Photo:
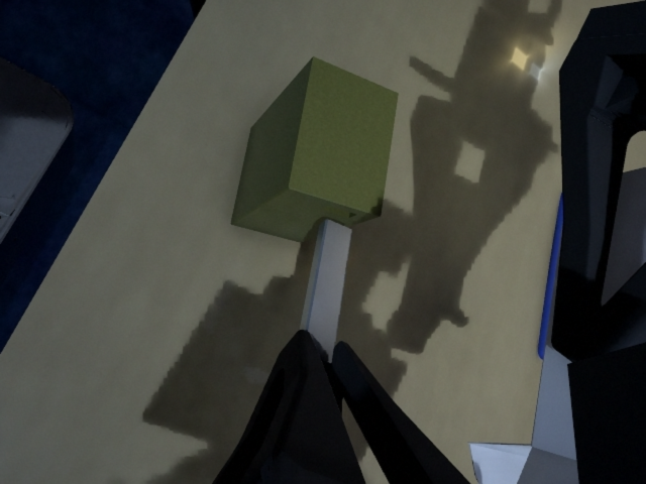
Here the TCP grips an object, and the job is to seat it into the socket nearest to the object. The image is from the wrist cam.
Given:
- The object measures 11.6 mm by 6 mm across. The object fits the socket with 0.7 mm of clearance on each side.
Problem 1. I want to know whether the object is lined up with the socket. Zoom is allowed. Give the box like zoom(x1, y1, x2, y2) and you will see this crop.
zoom(240, 180, 410, 350)
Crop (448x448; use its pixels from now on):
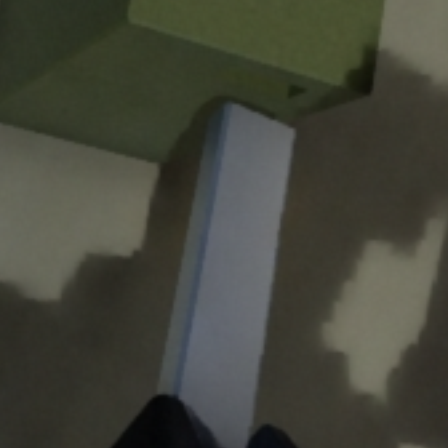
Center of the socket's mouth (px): (261, 83)
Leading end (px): (253, 124)
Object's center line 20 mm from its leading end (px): (233, 244)
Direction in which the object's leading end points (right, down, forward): [0.15, -0.84, 0.52]
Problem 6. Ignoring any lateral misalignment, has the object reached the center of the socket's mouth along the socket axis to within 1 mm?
No
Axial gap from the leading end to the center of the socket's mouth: 6.5 mm
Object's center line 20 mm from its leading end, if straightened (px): (231, 258)
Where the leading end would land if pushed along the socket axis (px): (260, 82)
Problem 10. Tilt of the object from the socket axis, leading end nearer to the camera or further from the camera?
Further
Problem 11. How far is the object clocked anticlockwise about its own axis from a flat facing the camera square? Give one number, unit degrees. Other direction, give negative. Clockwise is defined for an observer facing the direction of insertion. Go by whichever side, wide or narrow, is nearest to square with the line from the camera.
-23
